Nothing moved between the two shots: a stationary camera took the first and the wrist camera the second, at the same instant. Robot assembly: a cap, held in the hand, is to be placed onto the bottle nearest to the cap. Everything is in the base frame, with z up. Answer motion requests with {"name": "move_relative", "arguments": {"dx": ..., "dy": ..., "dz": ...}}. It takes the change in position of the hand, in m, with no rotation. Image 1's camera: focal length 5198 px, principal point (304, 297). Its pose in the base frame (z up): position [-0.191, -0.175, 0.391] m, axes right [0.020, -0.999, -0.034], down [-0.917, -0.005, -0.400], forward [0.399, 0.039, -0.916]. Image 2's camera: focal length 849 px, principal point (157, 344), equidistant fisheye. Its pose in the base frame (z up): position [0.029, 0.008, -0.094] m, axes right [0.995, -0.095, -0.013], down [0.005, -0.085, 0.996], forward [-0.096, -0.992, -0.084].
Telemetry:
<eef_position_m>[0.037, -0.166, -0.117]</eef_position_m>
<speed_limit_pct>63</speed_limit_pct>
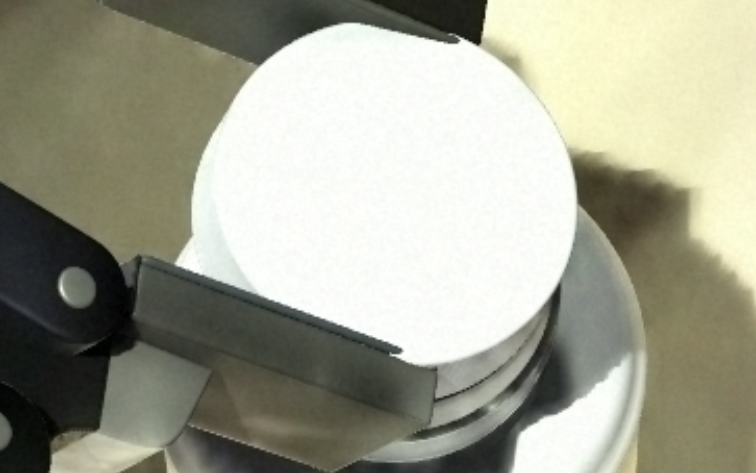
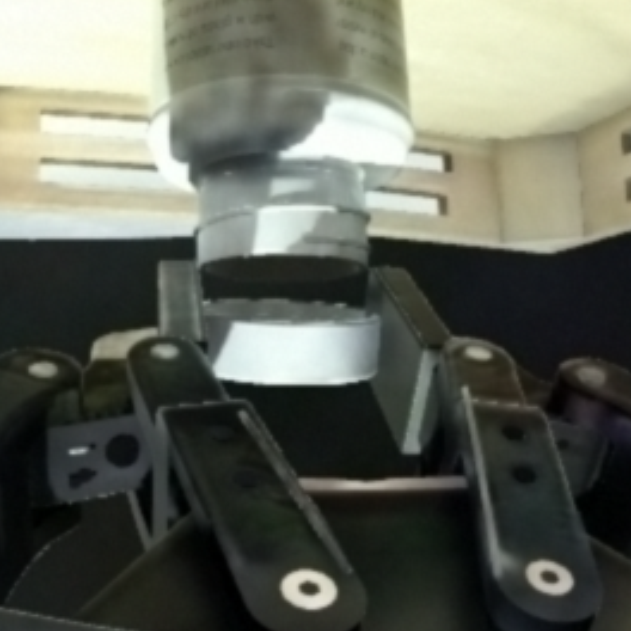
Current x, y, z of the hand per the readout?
[0.037, -0.166, -0.117]

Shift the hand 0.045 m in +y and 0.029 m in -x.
{"name": "move_relative", "arguments": {"dx": -0.029, "dy": 0.045, "dz": 0.000}}

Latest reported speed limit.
63%
